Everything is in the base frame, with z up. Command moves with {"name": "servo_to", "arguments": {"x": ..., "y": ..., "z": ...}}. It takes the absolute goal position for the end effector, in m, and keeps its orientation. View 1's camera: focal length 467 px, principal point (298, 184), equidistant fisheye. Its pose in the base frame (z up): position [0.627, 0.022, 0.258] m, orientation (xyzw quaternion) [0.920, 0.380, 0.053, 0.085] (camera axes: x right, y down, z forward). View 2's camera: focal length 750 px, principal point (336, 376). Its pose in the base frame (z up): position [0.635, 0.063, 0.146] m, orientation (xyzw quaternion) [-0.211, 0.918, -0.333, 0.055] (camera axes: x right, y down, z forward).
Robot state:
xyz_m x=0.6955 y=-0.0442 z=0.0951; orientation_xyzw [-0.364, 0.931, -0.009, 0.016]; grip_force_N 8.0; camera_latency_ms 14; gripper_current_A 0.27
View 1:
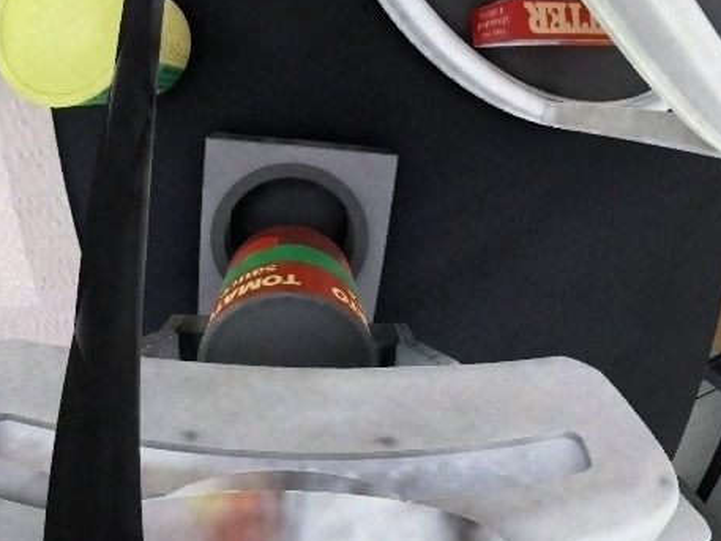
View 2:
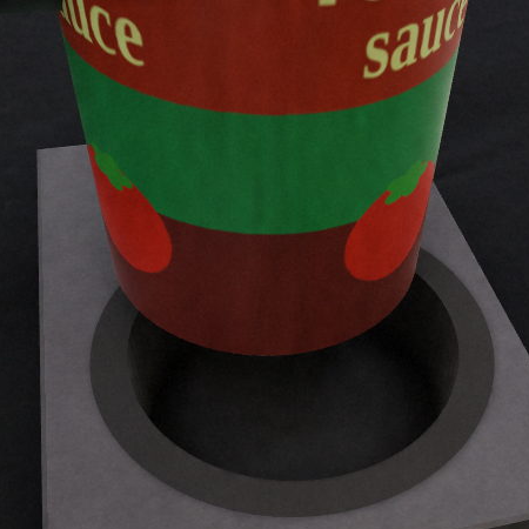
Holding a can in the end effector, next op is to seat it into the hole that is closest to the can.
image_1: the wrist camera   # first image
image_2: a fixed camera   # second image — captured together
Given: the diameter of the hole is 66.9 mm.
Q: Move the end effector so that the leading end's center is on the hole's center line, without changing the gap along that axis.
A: {"name": "servo_to", "arguments": {"x": 0.6814, "y": -0.0294, "z": 0.0951}}
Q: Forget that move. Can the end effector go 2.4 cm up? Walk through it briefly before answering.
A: Now at x=0.6955 y=-0.0442 z=0.0951
Move by x=0.0000 y=0.0000 z=0.0240
x: 0.6955 + 0.0000 = 0.6955
y: -0.0442 + 0.0000 = -0.0442
z: 0.0951 + 0.0240 = 0.1191
So: {"name": "servo_to", "arguments": {"x": 0.6955, "y": -0.0442, "z": 0.1191}}
